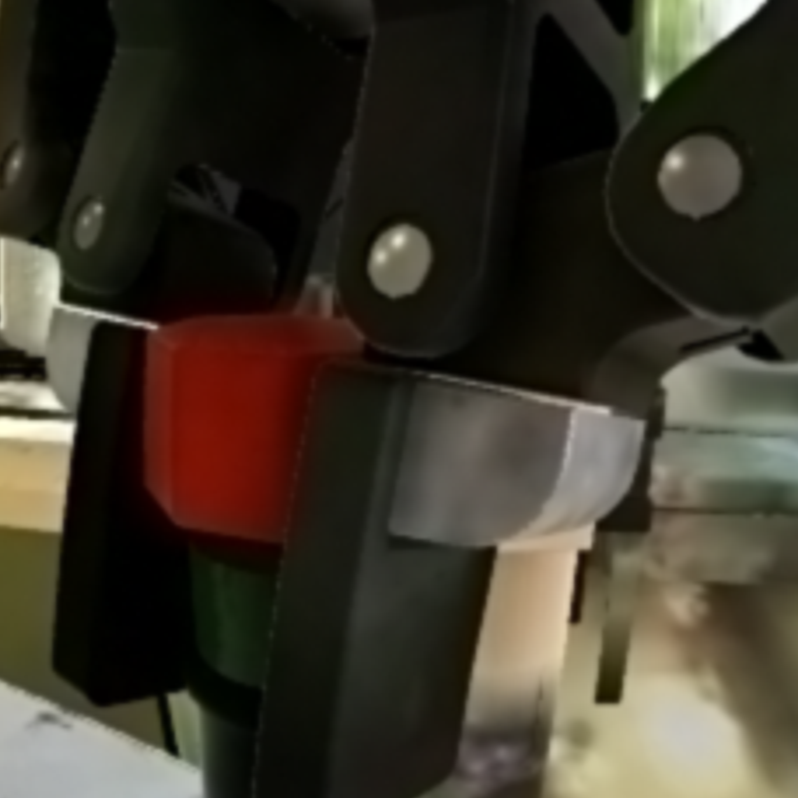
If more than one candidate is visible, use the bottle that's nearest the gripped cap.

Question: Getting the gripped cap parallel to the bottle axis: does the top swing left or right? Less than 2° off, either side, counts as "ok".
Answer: ok
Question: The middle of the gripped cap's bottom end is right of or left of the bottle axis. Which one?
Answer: left
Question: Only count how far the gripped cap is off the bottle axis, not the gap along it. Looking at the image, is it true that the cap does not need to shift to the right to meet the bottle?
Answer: No
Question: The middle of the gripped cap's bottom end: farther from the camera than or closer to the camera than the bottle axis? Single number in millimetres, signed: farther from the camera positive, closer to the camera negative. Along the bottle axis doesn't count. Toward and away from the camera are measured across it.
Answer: -1.9
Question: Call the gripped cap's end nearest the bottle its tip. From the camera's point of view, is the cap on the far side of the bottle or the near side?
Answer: The near side
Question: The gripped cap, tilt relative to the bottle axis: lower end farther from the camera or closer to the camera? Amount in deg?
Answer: 0°
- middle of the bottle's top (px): (293, 529)
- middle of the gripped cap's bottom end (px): (281, 489)
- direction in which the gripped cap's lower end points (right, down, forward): [-0.06, 0.99, 0.12]
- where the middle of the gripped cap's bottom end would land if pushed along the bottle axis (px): (282, 537)
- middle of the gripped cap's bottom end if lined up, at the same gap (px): (292, 482)
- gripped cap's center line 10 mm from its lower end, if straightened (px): (280, 381)
